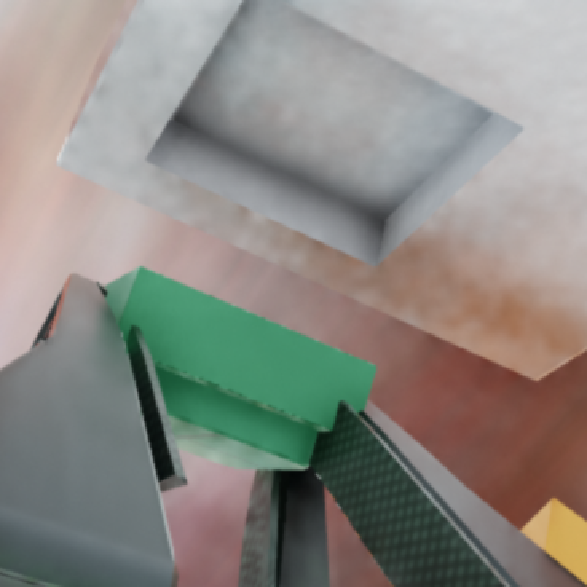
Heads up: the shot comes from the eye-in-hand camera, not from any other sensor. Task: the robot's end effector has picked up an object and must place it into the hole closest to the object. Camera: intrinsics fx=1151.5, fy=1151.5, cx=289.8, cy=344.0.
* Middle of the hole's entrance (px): [322, 145]
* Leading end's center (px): [216, 332]
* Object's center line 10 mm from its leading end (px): [191, 406]
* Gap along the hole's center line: 20.9 mm
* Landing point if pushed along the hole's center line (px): [251, 205]

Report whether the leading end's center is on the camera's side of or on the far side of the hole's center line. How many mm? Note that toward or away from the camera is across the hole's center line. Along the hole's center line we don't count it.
15.6 mm to the far side

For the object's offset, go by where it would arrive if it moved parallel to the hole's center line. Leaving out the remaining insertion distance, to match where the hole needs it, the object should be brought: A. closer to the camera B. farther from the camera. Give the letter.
A

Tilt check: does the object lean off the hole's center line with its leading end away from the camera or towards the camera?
Towards

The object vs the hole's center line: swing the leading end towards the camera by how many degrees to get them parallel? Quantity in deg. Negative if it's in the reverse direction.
-18

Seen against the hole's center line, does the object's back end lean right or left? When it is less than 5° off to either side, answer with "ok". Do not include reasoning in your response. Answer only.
ok

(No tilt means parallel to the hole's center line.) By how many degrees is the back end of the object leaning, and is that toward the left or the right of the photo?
4°, toward the left.

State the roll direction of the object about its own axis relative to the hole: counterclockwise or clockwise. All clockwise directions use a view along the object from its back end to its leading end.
Clockwise
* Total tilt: 18°
